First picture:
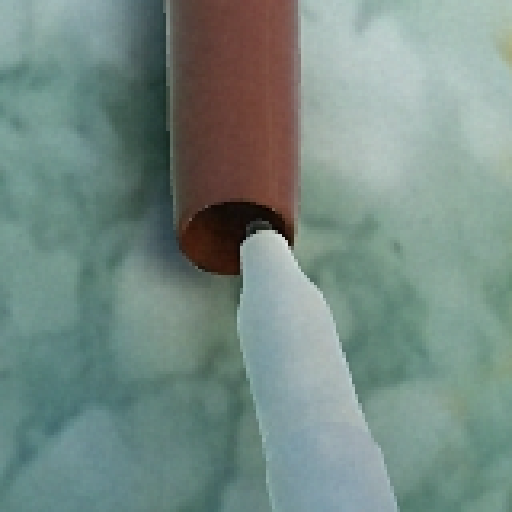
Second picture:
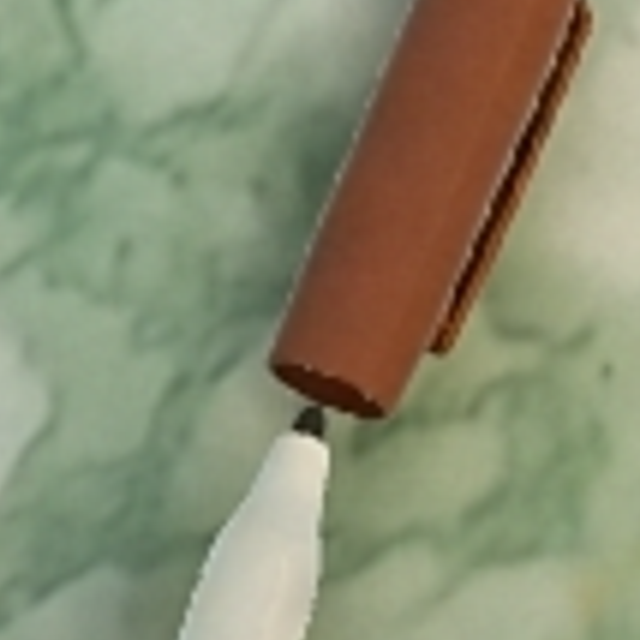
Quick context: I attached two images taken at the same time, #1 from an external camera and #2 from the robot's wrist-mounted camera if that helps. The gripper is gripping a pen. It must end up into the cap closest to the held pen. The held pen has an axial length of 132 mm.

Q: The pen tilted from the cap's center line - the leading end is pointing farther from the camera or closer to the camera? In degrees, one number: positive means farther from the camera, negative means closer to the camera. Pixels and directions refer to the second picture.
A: 11
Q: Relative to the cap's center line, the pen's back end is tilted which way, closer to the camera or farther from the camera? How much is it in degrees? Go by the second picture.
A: Closer, 11 degrees
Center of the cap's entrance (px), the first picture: (236, 238)
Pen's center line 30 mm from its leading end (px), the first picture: (317, 446)
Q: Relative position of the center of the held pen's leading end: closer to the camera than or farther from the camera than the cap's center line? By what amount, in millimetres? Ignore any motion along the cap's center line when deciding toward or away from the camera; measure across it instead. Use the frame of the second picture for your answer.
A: Closer, 4.9 mm
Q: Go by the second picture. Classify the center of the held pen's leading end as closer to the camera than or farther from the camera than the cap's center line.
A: Closer
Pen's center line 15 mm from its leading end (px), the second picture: (257, 587)
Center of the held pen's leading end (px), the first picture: (257, 223)
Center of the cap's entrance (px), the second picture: (328, 391)
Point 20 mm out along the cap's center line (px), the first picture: (238, 408)
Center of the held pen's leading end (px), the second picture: (316, 405)
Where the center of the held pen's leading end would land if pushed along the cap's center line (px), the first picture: (256, 202)
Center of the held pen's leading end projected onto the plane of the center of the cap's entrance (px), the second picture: (329, 375)
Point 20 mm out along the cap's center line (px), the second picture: (226, 631)
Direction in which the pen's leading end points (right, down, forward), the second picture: [0.32, -0.86, 0.39]
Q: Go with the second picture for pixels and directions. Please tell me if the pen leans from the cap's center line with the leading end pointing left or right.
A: Left
